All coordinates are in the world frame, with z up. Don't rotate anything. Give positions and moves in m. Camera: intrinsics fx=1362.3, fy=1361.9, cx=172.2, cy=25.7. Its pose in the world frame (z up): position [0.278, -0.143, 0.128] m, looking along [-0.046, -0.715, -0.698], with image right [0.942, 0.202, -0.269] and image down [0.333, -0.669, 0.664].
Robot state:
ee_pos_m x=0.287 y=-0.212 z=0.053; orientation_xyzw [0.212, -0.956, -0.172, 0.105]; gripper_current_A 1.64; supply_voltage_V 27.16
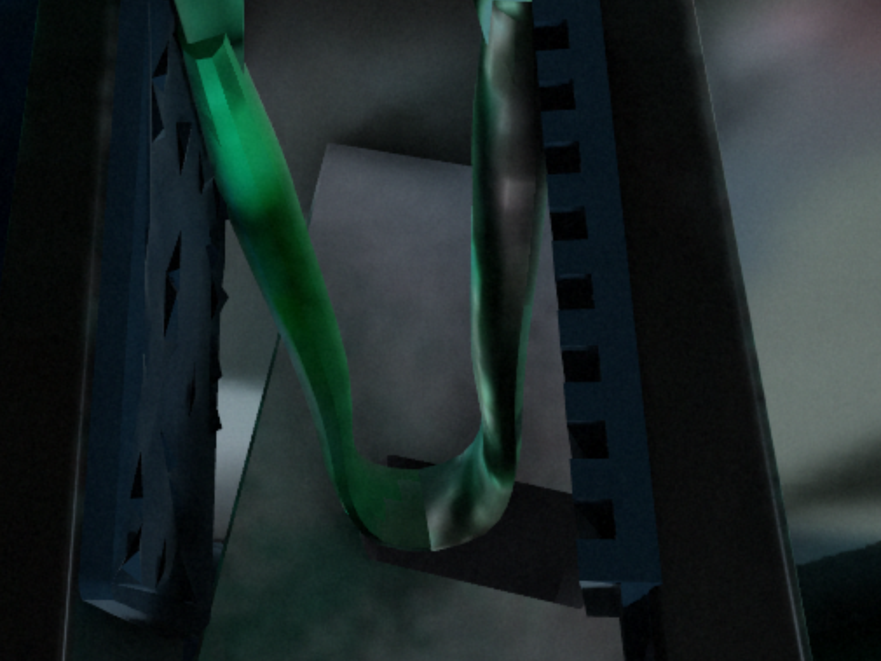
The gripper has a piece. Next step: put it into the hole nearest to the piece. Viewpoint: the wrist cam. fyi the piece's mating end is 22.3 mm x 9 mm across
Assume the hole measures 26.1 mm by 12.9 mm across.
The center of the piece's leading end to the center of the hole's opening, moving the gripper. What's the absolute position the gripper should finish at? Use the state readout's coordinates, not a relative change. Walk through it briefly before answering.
Now at x=0.287 y=-0.212 z=0.053
Move by x=0.006 y=0.000 z=-0.001
x: 0.287 + 0.006 = 0.293
y: -0.212 + 0.000 = -0.212
z: 0.053 - 0.001 = 0.052
Final answer: x=0.293 y=-0.212 z=0.052
